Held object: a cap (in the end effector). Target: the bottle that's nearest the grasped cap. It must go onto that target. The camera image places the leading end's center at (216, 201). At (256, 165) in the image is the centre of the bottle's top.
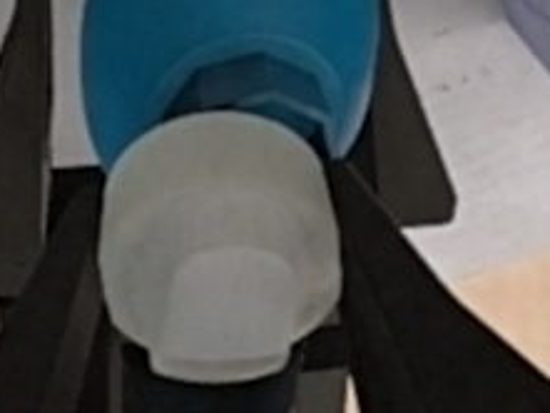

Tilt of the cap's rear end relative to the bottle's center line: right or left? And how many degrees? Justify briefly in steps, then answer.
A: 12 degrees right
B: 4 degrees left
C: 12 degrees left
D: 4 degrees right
Leading end at (216, 201)
20 mm back along its center line: (225, 317)
If it were straight, that would be at (236, 315)
The difference has a component of 10.5 px left
At about 8.18 px/mm, that's 10.5 / 8.18 = 1.3 mm
Its rear end leans asin(1.3 / 20) = 4° that way, so its leading end points right
Answer: B
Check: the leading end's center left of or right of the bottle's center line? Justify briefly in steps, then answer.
Leading end at (216, 201), bottle at (256, 165)
Gap along the axis ≈ 4.2 mm
Pushed straight on, it lands at (213, 181)
Its miss has a component of 44.9 px left
Scale that way ≈ 6.84 px/mm
Offset = 44.9 / 6.84 = 6.6 mm
Answer: Left
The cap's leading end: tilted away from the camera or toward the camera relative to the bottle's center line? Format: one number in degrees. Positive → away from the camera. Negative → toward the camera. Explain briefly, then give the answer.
Leading end at (216, 201)
20 mm back along its center line: (225, 317)
If it were straight, that would be at (236, 315)
The difference has a component of 0.3 px away from the camera
At about 5.61 px/mm, that's 0.3 / 5.61 = 0.1 mm
Its rear end leans asin(0.1 / 20) = 0° that way
Answer: 0
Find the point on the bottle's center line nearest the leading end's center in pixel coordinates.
(260, 185)
